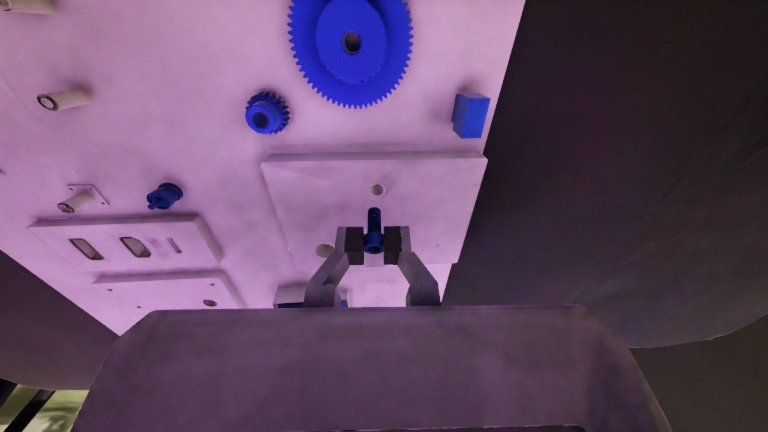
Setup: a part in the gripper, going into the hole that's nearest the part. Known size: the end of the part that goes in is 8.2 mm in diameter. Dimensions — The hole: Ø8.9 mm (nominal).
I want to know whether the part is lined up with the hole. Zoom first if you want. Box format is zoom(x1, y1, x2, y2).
zoom(310, 170, 410, 270)
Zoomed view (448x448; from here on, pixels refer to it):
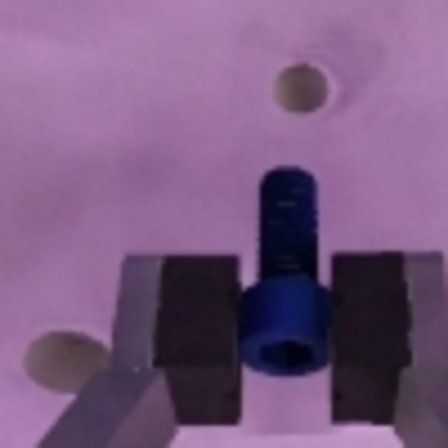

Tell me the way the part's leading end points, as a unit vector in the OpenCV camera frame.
[-0.01, -0.79, 0.61]

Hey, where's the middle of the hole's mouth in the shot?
(301, 89)

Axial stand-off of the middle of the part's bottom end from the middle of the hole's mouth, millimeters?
24 mm

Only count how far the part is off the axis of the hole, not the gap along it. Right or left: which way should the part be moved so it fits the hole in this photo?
right

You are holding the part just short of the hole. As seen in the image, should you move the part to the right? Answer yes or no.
Yes

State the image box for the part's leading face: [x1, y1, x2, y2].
[258, 163, 317, 200]

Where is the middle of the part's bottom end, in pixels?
(287, 182)

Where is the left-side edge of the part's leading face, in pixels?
(258, 183)

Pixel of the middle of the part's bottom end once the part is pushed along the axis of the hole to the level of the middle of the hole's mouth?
(281, 95)

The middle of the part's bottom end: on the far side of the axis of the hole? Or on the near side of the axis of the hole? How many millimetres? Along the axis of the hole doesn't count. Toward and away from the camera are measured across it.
1 mm to the far side

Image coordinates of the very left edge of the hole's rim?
(272, 92)

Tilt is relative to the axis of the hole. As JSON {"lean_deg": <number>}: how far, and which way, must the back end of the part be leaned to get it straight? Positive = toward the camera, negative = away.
{"lean_deg": 15}

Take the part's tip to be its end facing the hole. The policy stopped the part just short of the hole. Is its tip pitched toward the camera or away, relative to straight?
Its tip is pitched toward the camera.
